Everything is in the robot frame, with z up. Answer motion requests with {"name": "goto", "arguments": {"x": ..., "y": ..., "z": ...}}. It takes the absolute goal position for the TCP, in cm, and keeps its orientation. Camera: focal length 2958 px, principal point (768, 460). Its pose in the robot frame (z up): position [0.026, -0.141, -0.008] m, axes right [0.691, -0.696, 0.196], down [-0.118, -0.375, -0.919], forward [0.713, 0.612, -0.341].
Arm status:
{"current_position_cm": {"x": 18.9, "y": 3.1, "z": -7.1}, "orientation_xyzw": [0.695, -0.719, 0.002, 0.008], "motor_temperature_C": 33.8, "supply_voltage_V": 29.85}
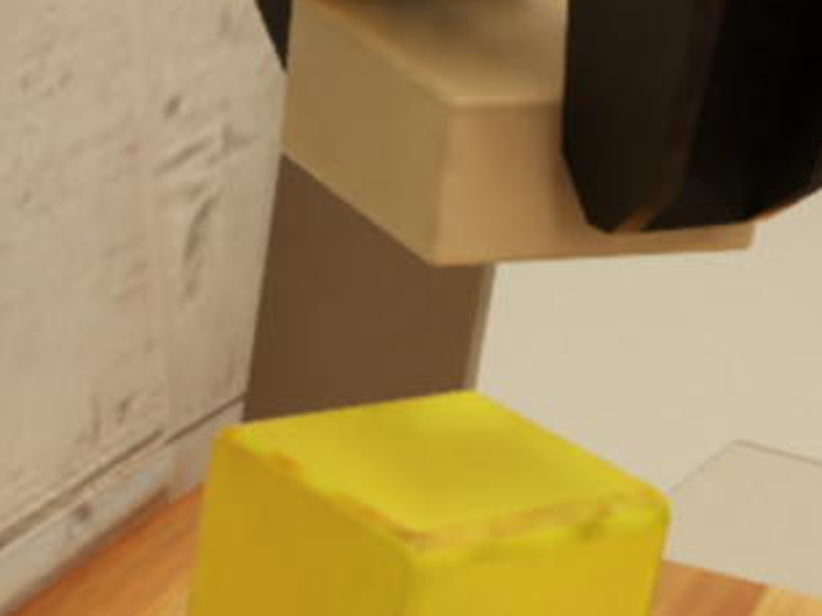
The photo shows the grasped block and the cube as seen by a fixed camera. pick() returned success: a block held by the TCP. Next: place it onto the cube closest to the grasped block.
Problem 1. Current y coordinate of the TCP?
3.1 cm
